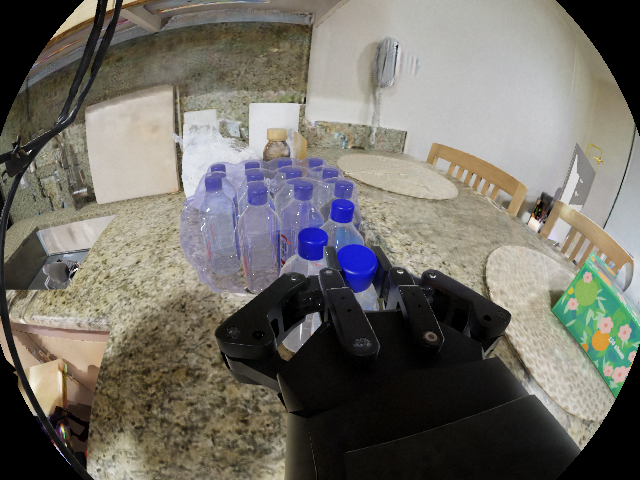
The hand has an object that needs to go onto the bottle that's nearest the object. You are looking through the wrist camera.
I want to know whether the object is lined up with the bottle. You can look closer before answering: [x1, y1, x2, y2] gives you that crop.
[290, 250, 390, 350]
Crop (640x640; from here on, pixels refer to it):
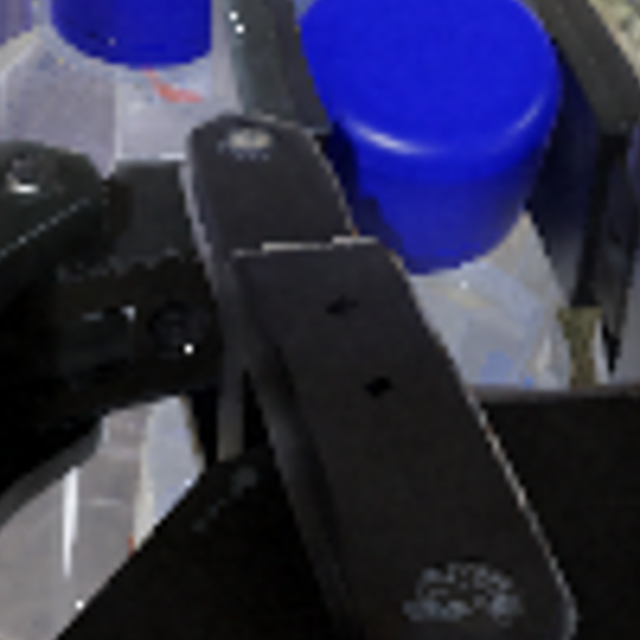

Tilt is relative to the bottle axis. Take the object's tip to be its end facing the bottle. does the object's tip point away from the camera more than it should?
yes

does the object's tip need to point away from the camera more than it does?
no

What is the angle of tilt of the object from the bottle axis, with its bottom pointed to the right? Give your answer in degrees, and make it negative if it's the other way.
0
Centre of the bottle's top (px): x=475, y=242
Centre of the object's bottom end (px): x=402, y=167
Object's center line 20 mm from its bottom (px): x=428, y=52
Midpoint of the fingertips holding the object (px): x=390, y=56
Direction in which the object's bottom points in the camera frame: [-0.03, 0.71, 0.71]
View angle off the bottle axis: 46°
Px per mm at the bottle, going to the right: 8.6
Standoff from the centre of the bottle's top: 7.4 mm
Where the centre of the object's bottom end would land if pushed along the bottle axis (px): x=391, y=213
